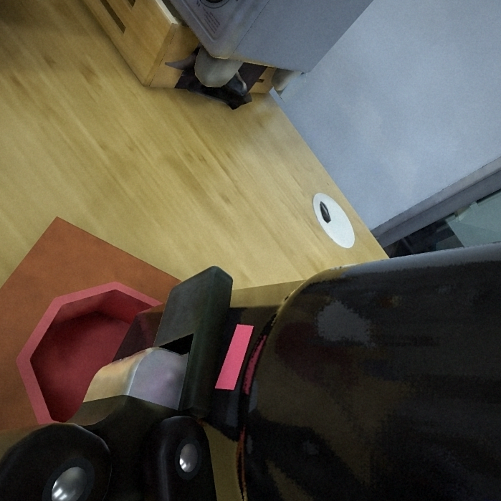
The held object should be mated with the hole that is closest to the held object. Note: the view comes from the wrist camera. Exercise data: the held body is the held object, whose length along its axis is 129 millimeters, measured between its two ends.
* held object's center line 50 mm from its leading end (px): [255, 383]
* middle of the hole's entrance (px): [115, 354]
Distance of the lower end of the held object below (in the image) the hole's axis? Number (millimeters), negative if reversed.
+13.8
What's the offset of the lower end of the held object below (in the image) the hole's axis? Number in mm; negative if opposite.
+13.8
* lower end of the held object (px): [172, 359]
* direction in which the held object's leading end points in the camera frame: [-0.69, 0.08, 0.72]
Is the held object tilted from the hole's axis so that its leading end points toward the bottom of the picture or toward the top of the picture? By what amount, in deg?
up, 20°
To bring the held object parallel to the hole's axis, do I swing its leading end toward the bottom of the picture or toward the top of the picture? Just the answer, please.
down
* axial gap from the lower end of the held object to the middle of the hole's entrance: 16.0 mm
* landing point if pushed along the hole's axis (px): [157, 366]
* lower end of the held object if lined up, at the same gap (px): [127, 346]
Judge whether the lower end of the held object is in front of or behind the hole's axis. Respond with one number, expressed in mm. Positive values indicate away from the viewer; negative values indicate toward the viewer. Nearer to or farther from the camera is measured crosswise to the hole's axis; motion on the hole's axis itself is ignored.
+15.2
